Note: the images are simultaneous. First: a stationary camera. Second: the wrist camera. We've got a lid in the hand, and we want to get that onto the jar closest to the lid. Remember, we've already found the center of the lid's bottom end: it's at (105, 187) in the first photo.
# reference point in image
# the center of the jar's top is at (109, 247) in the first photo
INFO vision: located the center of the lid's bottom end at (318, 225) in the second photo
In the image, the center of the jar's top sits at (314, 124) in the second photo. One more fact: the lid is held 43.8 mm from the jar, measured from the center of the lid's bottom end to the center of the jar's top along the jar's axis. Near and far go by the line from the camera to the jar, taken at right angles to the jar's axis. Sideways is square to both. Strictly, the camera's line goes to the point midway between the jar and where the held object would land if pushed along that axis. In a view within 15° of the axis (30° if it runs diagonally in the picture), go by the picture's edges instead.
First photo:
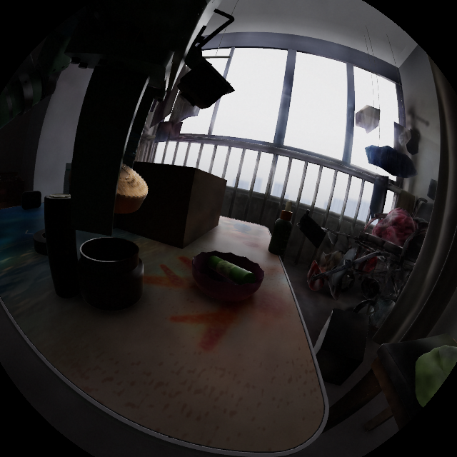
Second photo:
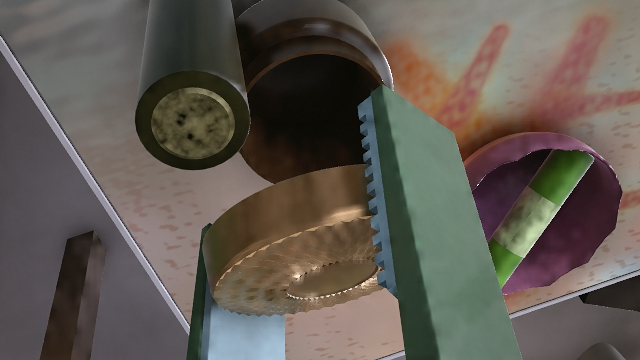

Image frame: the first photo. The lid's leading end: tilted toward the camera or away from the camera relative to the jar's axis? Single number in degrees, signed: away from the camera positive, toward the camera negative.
+21
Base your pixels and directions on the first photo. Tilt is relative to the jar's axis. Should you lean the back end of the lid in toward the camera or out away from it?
away
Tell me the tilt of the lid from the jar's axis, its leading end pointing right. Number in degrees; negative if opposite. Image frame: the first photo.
-18
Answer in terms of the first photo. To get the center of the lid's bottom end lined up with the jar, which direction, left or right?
Right
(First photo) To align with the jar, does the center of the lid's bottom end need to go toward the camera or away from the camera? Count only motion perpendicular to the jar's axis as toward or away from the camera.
Away
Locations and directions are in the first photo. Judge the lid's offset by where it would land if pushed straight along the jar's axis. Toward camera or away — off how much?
4.6 mm toward the camera.
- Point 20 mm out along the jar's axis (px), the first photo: (109, 221)
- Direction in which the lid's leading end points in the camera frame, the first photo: [-0.62, 0.74, 0.26]
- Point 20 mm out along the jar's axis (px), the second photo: (326, 162)
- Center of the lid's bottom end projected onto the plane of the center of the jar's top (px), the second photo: (293, 132)
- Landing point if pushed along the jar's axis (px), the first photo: (103, 250)
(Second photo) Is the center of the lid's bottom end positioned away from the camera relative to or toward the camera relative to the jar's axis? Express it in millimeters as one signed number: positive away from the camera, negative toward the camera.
+0.3
